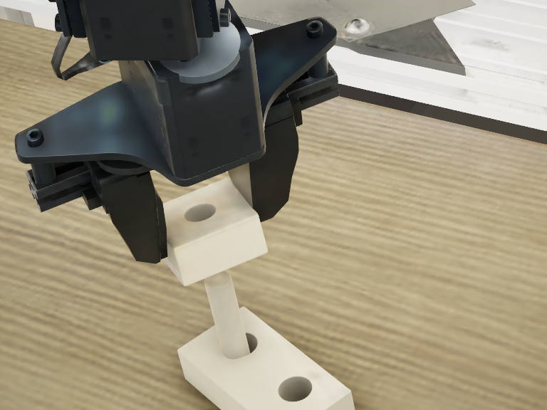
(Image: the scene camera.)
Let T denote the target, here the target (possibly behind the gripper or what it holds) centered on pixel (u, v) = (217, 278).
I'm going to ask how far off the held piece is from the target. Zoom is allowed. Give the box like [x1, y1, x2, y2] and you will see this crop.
[130, 180, 290, 340]
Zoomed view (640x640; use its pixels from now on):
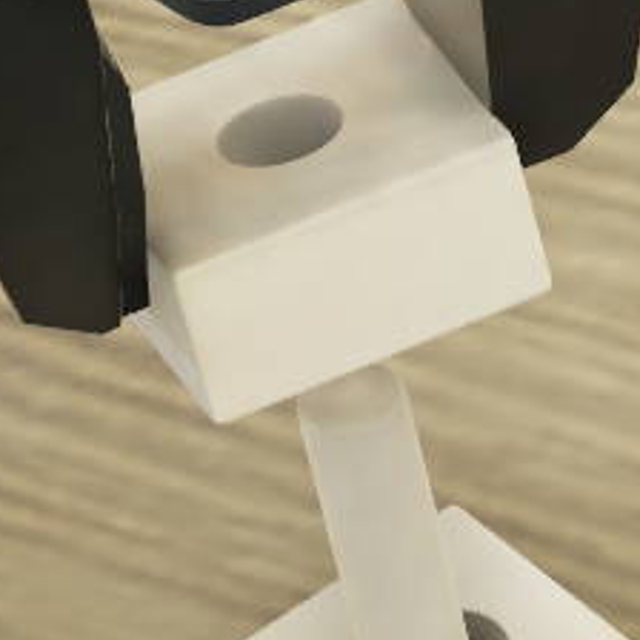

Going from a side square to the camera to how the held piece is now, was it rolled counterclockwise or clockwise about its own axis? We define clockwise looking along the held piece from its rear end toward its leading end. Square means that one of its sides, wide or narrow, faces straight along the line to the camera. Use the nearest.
counterclockwise

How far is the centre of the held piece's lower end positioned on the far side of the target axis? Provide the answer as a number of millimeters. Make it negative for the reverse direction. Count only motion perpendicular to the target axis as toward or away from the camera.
-3.9

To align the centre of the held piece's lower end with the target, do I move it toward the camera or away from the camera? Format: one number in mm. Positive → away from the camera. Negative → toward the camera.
3.9

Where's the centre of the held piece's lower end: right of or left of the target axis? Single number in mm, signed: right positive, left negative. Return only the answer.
0.4

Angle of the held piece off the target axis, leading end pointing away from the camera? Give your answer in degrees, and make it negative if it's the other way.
-10.5

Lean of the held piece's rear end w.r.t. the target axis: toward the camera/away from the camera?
away

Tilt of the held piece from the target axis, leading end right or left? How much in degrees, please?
right, 1.4°

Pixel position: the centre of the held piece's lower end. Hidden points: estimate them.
(325, 283)

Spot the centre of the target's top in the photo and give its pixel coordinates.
(348, 394)

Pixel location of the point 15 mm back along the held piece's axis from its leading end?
(281, 129)

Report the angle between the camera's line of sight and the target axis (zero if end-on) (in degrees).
47.4°

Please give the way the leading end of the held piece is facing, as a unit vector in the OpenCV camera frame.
[0.22, 0.83, 0.51]

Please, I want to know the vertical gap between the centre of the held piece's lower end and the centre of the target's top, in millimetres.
16.2 mm

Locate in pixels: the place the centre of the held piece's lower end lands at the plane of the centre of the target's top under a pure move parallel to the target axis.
(361, 424)

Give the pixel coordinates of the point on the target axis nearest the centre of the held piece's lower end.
(312, 253)
